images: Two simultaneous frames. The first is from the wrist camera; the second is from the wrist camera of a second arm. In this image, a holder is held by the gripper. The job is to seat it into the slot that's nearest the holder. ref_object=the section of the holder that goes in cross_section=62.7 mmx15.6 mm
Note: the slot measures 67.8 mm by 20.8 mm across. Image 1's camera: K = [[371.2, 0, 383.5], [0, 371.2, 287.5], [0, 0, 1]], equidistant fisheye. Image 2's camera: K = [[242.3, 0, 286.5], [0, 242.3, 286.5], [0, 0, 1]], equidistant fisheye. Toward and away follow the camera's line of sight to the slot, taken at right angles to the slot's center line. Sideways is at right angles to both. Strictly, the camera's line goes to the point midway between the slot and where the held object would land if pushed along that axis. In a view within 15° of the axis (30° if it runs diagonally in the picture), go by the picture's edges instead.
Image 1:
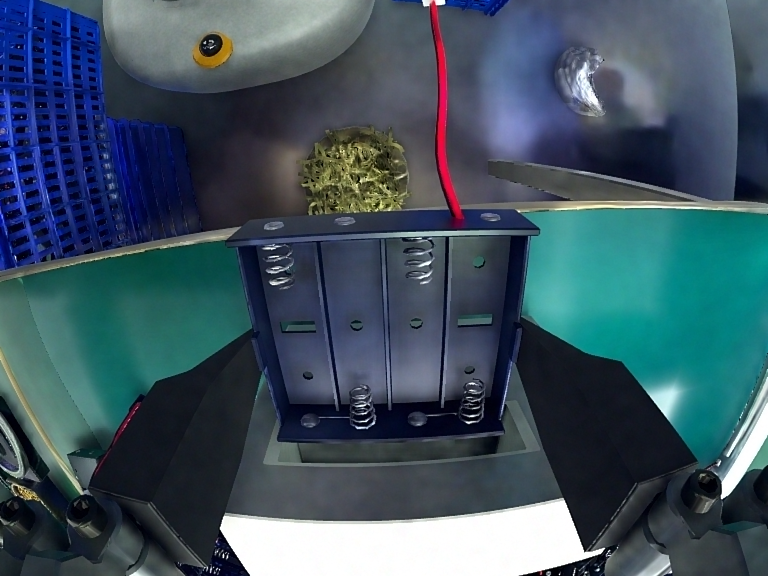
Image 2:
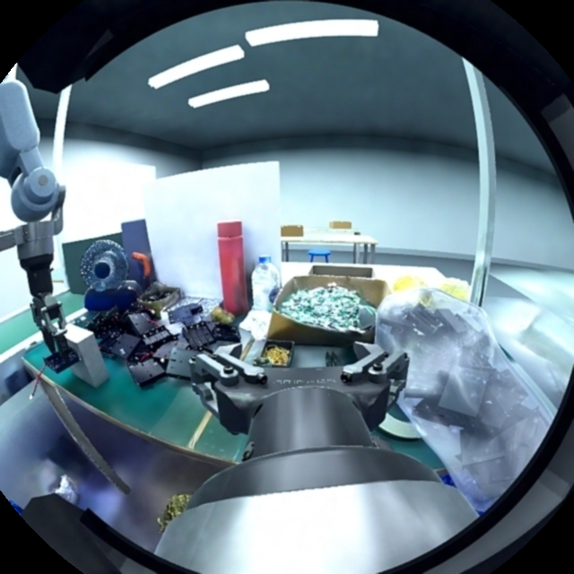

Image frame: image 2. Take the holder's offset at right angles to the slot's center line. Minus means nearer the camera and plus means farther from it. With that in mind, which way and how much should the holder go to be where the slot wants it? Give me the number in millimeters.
+2 mm
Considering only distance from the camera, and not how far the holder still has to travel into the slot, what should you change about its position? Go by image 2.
Move it farther from the camera
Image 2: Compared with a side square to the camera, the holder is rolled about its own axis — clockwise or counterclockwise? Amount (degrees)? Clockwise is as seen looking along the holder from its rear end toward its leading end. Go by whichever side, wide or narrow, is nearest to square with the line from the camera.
Clockwise, 25 degrees
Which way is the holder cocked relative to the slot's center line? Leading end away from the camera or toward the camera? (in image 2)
Away
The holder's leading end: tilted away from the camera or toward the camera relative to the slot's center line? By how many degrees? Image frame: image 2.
Away, 2 degrees
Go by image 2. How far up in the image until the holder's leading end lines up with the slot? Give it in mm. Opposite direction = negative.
3
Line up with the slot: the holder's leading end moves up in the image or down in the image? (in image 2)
Up
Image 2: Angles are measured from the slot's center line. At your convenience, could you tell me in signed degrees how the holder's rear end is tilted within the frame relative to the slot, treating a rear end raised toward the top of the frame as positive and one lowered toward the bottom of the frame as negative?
+4°
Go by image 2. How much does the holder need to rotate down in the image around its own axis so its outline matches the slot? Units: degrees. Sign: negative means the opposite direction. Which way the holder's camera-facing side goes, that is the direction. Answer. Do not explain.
-1
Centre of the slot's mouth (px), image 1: (401, 435)
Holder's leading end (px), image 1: (390, 424)
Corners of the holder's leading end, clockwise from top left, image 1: (288, 406), (492, 399), (504, 437), (277, 444)
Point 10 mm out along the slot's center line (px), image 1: (401, 408)
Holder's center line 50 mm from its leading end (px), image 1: (383, 258)
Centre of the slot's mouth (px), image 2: (71, 351)
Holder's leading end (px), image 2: (71, 353)
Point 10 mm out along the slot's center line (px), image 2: (67, 353)
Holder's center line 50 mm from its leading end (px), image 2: (52, 363)
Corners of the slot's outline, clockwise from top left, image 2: (63, 342), (77, 350), (80, 360), (66, 351)
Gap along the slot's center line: 2 mm
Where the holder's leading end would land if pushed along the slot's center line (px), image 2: (72, 352)
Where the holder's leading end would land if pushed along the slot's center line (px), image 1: (390, 430)
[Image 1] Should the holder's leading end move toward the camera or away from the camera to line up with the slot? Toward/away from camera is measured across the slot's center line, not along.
Toward
